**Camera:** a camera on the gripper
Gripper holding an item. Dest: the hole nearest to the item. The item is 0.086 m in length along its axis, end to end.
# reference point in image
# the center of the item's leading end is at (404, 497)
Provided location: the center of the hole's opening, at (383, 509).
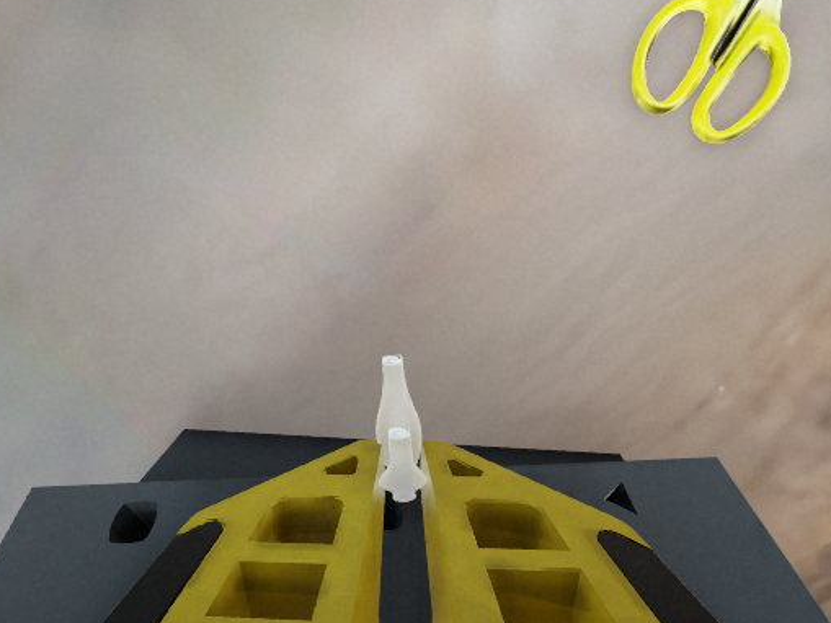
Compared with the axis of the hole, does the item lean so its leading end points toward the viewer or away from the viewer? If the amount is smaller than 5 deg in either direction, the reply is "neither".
Away
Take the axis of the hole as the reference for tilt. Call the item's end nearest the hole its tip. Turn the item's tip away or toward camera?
toward
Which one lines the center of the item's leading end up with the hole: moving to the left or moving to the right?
Left
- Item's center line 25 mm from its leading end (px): (402, 482)
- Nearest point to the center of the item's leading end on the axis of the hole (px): (383, 506)
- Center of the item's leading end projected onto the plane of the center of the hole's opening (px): (403, 500)
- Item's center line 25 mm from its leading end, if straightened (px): (410, 456)
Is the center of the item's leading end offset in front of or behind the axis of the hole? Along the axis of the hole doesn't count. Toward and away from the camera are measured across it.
Behind
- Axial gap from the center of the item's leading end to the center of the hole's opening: 0.0025 m
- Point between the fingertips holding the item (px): (402, 461)
